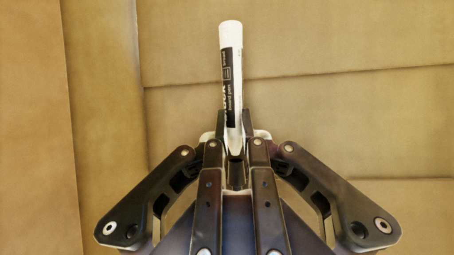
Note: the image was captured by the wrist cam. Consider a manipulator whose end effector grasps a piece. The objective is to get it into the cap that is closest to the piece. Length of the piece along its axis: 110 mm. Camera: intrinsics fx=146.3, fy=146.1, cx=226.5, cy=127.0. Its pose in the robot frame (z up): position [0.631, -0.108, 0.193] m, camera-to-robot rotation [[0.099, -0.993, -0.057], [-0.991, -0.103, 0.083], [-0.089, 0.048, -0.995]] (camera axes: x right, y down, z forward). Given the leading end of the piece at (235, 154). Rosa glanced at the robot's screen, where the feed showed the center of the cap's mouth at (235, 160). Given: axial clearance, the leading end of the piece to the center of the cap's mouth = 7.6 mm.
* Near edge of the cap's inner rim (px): (235, 162)
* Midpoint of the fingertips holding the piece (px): (233, 116)
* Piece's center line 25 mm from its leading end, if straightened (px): (234, 128)

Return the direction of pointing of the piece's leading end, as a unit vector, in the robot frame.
[-0.97, -0.13, -0.21]
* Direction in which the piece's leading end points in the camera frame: [0.05, 0.97, 0.25]

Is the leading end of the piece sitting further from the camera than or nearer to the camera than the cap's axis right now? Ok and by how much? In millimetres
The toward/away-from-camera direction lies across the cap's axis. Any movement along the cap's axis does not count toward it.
Hard to tell from this view: probably between 10 mm nearer and 5 mm further. A closer look or another angle would help.

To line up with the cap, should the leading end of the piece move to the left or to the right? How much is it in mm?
0 mm
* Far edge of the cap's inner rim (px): (235, 158)

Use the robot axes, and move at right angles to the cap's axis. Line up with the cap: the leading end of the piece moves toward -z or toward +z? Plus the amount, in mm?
Can't tell exactly from this view: somewhere between 9 mm -z and 6 mm +z. I'd look again from closer, or from another side.
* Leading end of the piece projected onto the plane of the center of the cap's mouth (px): (235, 161)
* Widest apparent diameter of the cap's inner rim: 14 px
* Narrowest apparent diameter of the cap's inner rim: 4 px

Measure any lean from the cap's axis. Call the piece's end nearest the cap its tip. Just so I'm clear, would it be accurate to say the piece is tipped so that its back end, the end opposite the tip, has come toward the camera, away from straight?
Yes

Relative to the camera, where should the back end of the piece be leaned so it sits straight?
Away from the camera
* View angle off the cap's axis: 75°
